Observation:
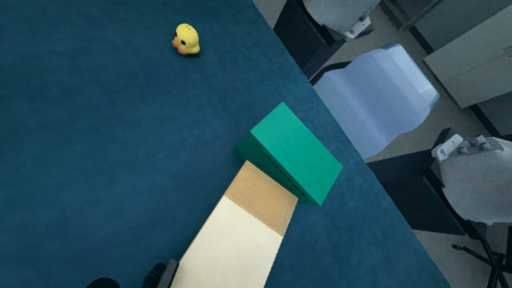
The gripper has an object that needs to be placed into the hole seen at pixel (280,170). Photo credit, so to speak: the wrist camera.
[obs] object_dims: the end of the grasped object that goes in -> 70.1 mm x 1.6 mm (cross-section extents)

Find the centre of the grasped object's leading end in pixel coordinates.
(273, 179)
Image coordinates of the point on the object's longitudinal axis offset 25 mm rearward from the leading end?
(261, 200)
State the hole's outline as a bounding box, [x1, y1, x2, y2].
[254, 143, 305, 195]
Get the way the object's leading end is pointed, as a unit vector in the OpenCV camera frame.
[0.49, -0.70, 0.52]
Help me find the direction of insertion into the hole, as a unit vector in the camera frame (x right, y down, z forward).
[0.63, -0.62, 0.47]
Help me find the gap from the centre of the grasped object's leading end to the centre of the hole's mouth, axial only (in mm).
8 mm
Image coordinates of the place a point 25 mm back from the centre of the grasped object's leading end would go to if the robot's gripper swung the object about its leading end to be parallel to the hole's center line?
(258, 197)
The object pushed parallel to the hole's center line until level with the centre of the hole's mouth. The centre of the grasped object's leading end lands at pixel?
(277, 174)
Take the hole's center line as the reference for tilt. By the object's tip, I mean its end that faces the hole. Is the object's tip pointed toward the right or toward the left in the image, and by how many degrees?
Toward the left, 9.8°
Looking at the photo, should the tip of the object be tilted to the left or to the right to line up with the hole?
To the right.
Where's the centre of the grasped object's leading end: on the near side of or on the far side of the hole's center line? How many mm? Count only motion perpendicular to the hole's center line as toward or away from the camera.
Unclear from this view: probably between 5 mm to the far side and 15 mm to the far side. A closer look or another angle would help.
